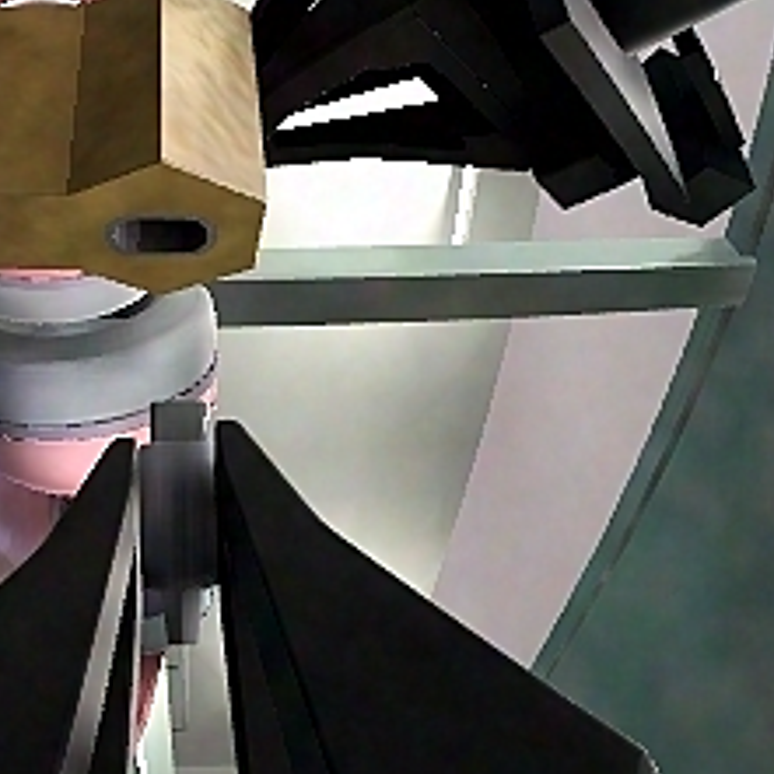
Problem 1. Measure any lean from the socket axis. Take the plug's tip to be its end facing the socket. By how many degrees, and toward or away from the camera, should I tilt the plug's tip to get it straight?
5 degrees, away from the camera.
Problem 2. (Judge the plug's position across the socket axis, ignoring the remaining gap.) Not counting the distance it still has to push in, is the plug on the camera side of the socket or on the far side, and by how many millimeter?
On the far side, 1.8 mm.
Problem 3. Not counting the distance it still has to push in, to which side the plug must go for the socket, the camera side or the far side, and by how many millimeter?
To the camera side, 1.8 mm.
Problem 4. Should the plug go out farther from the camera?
No
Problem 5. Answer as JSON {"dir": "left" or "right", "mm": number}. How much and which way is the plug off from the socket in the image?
{"dir": "right", "mm": 2.6}
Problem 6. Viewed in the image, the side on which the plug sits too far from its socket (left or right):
Right
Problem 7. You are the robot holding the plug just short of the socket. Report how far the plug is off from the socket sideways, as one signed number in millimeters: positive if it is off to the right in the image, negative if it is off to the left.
+2.6 mm
